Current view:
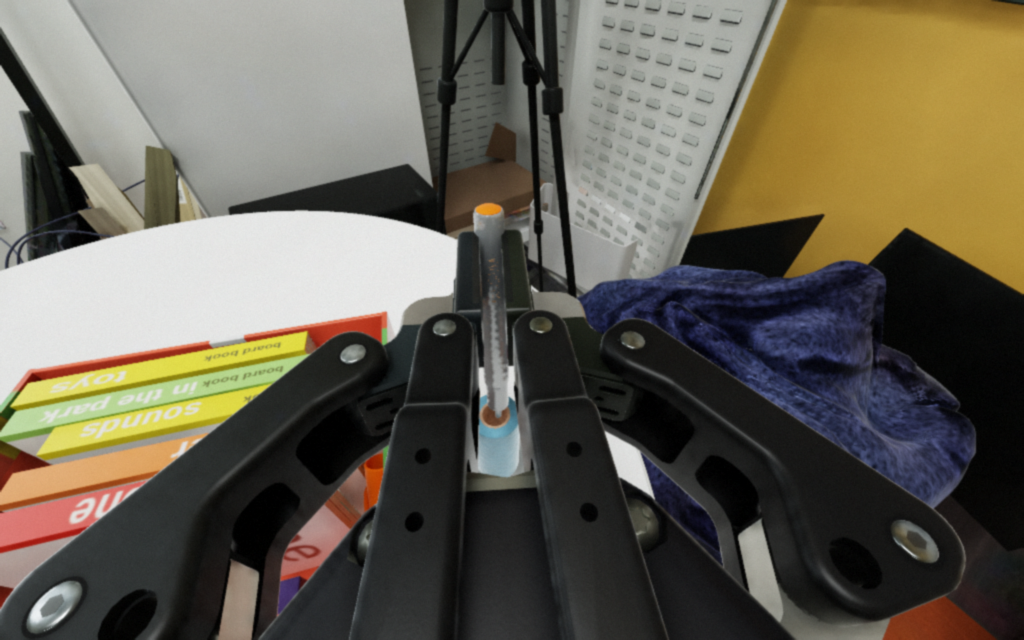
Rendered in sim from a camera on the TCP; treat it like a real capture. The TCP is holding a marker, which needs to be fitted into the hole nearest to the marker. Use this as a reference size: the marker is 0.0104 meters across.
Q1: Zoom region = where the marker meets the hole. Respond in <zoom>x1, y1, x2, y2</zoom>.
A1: <zoom>450, 350, 560, 460</zoom>
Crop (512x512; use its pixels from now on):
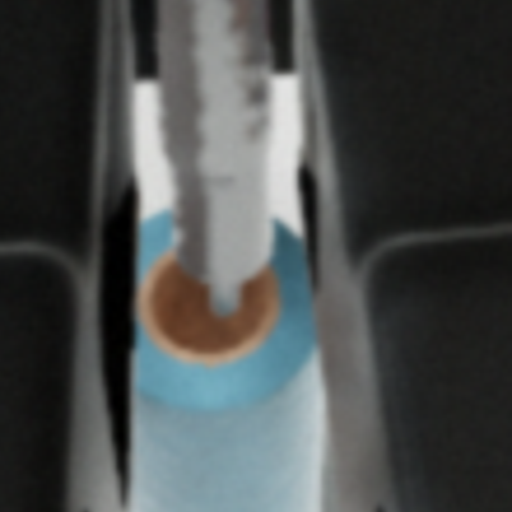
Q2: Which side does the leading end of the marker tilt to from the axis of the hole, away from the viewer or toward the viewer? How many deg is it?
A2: toward, 6°
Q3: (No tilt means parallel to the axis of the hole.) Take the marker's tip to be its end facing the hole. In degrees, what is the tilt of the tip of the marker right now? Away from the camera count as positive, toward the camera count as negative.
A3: -6°
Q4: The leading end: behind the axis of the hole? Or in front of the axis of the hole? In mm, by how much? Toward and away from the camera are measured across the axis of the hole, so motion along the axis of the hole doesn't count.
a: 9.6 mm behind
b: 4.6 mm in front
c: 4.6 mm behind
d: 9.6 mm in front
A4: b
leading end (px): [225, 310]
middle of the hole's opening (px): [209, 299]
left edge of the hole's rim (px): [150, 303]
